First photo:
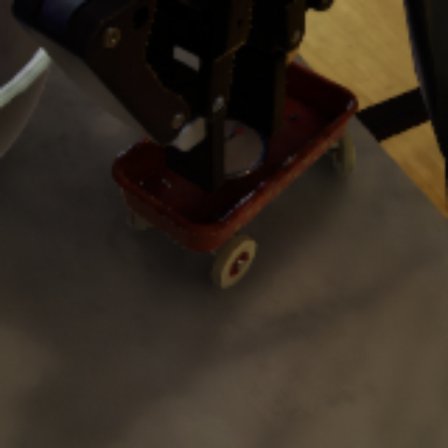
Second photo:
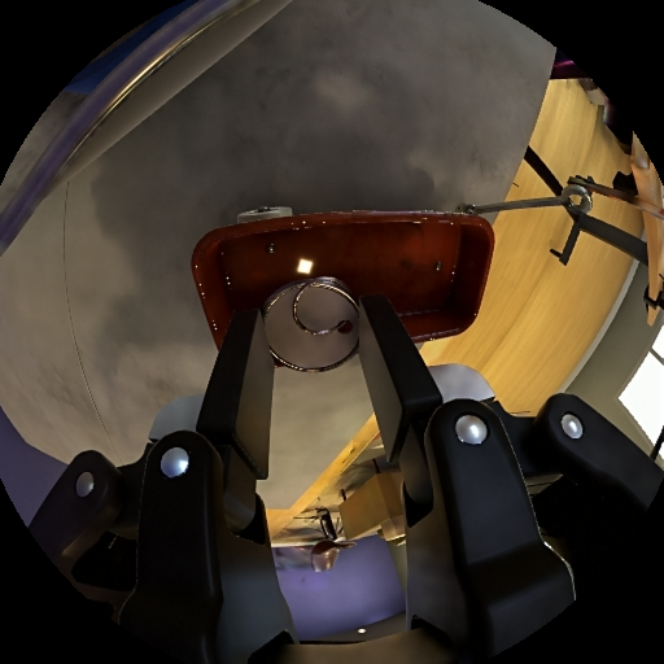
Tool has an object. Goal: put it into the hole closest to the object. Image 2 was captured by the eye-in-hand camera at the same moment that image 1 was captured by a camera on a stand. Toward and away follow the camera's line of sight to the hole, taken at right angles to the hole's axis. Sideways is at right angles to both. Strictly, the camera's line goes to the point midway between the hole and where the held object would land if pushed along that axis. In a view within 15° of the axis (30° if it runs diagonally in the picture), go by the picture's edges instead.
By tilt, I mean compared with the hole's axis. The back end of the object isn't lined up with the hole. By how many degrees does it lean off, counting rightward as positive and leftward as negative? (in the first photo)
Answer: -4°

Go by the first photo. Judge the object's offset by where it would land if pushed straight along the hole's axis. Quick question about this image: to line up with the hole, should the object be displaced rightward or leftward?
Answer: It should be displaced rightward.

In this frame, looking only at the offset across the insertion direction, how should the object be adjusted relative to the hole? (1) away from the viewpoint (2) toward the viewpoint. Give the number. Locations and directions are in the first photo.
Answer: 1

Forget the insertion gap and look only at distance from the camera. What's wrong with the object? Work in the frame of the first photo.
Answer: Too close to the camera.

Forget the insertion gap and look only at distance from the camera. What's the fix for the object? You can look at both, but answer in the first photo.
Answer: Move it away from the camera.

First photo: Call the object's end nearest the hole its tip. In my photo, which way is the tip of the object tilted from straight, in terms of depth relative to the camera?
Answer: Away from the camera
